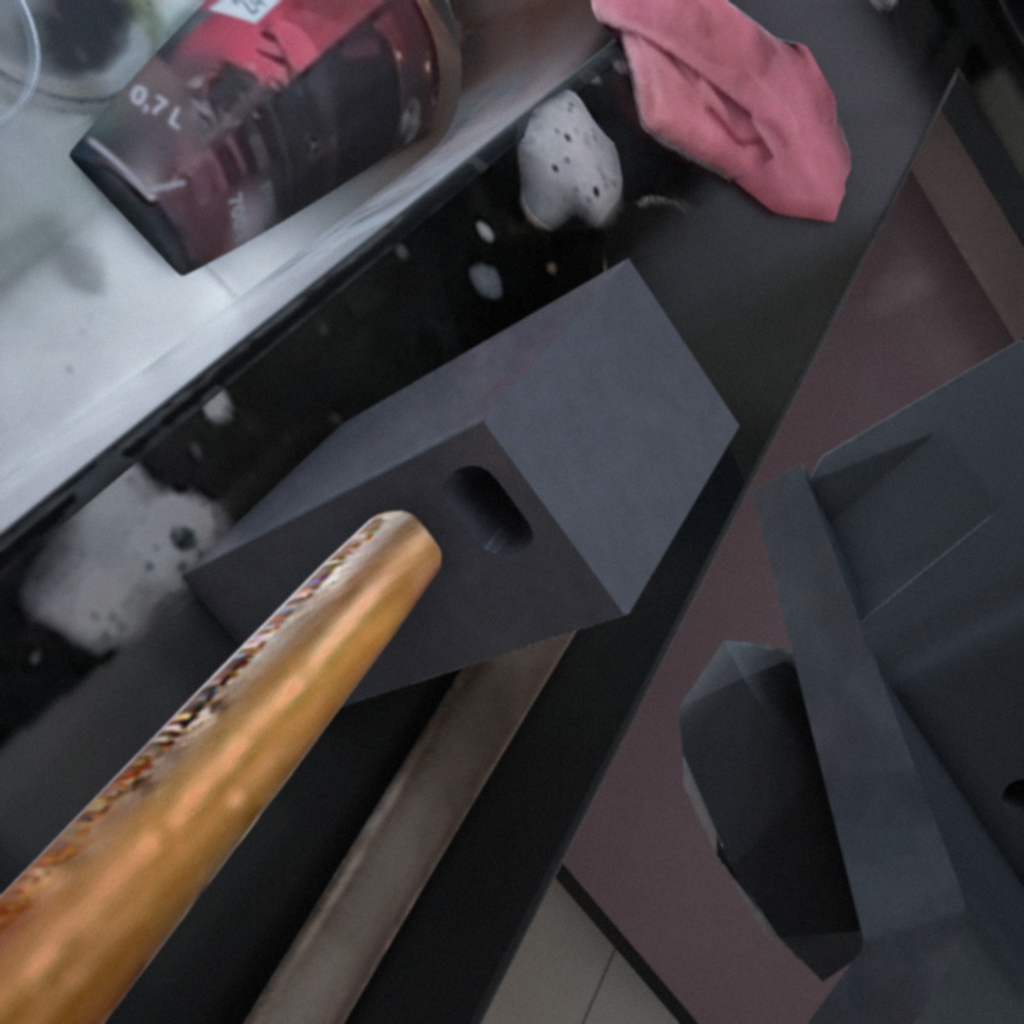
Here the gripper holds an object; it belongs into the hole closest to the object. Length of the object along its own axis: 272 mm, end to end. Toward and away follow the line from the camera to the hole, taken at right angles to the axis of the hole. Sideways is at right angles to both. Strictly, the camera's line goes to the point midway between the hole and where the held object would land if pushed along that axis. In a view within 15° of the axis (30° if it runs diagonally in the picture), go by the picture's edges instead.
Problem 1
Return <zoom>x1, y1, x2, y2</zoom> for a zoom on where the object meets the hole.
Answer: <zoom>100, 360, 580, 840</zoom>
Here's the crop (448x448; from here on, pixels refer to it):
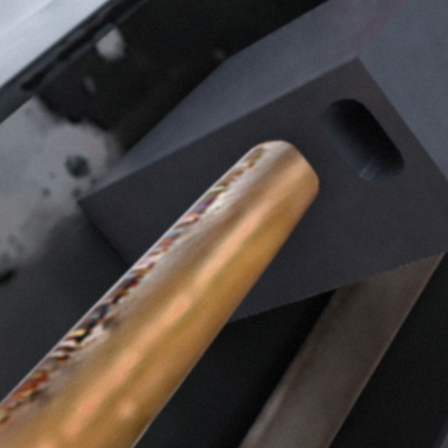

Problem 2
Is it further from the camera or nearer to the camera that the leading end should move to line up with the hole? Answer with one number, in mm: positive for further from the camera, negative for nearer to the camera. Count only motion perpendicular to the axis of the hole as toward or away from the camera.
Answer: -4

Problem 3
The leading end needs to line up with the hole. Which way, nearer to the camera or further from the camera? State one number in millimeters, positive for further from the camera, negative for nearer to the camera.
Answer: -4

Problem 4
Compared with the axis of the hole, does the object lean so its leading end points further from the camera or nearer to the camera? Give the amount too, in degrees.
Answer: 1.1° nearer

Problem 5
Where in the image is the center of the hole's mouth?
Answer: [361, 141]

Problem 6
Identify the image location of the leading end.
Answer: [289, 166]

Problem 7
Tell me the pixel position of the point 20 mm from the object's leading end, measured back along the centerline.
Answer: [214, 254]

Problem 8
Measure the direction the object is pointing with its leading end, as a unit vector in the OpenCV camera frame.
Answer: [0.44, -0.57, 0.70]

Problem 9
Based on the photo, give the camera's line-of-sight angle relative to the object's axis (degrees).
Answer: 49.6

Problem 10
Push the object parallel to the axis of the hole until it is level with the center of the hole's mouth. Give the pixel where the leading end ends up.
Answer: [320, 130]

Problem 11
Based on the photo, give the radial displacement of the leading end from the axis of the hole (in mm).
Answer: 7
